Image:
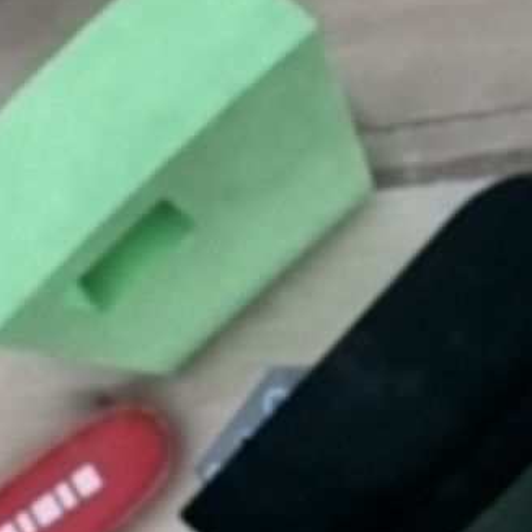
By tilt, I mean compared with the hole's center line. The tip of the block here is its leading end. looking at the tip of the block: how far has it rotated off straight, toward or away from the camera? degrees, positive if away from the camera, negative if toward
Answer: +12°
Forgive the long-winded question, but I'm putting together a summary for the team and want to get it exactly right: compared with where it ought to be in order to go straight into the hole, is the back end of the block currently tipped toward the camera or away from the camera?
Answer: Toward
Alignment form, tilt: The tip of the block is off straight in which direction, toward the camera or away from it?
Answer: The tip is off straight by 12° away from the camera.
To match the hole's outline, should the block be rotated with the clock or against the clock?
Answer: with
